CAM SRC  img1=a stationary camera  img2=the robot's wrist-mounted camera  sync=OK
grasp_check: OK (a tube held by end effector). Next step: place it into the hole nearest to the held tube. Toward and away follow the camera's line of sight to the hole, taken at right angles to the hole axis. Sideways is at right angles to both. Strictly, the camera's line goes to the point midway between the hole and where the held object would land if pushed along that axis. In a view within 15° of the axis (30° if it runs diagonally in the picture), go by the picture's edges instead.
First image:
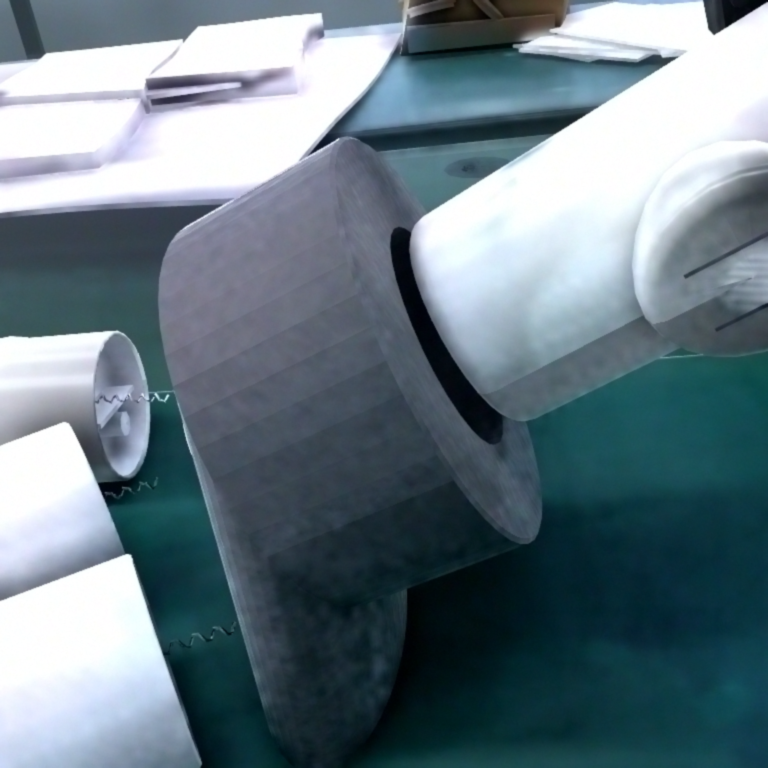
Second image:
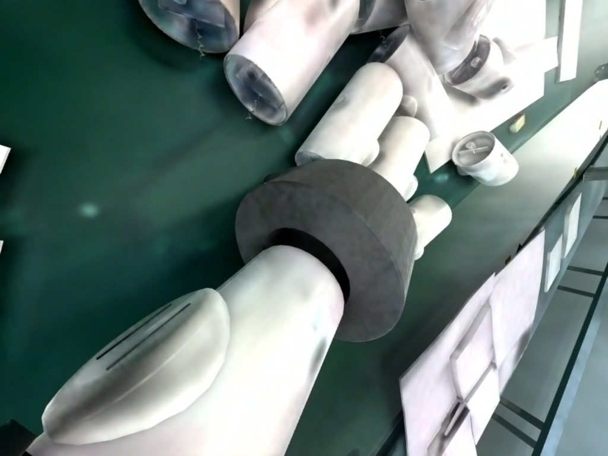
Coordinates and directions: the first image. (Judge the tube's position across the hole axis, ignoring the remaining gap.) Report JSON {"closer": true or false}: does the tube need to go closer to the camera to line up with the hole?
{"closer": true}
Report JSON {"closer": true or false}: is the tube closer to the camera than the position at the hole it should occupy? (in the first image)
{"closer": false}
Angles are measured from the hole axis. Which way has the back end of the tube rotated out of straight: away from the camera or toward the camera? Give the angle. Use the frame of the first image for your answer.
Toward the camera, 4°
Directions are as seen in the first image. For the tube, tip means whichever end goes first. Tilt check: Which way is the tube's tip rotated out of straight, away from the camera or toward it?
The tip is rotated 4° away from the camera.
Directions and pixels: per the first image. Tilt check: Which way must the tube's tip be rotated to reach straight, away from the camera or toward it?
The tip must be rotated 4° toward the camera.
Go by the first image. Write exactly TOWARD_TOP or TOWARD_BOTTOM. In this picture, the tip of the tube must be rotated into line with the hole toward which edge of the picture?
TOWARD_TOP
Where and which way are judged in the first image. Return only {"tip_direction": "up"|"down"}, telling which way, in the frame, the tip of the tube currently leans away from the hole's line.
{"tip_direction": "down"}
